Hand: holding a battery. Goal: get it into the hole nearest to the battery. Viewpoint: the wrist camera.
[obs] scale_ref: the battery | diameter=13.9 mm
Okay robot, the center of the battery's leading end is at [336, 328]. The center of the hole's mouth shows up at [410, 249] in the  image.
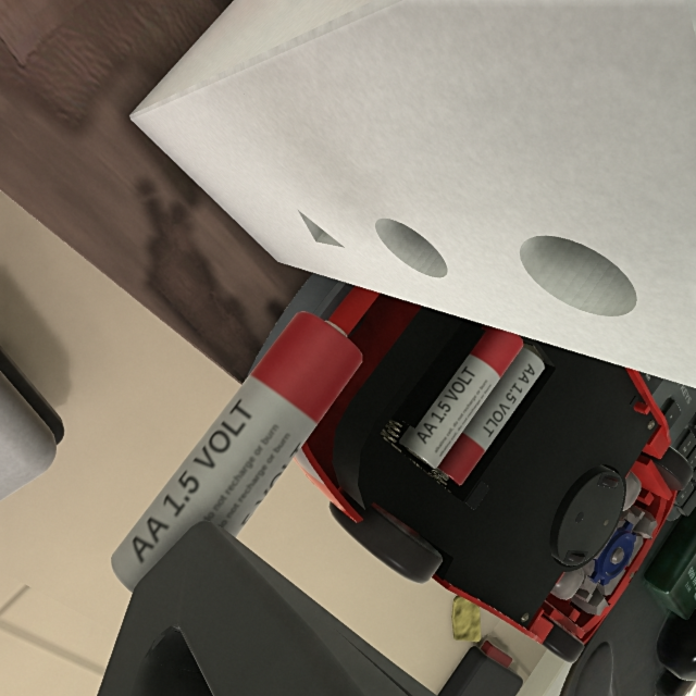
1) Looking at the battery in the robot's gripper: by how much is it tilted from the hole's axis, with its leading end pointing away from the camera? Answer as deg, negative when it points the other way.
3

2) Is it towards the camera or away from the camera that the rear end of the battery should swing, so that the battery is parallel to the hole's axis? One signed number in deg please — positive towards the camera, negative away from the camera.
-3

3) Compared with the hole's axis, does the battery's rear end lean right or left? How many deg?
Right, 1°

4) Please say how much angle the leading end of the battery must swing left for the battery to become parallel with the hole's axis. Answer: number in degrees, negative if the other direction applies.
-1

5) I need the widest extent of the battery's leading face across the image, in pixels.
77 px

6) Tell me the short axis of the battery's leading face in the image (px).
16 px

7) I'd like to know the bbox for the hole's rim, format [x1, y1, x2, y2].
[375, 218, 447, 277]

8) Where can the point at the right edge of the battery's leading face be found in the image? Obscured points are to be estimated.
[366, 351]

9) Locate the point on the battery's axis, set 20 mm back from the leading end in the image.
[265, 424]

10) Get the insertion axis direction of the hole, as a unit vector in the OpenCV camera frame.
[0.60, -0.79, 0.14]

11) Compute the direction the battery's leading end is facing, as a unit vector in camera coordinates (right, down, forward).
[0.58, -0.79, 0.19]

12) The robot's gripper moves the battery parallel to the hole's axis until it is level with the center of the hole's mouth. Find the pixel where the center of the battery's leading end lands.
[402, 242]

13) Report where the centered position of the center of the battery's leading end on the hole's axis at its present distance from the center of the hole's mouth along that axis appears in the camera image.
[344, 335]

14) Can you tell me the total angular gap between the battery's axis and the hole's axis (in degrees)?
3°
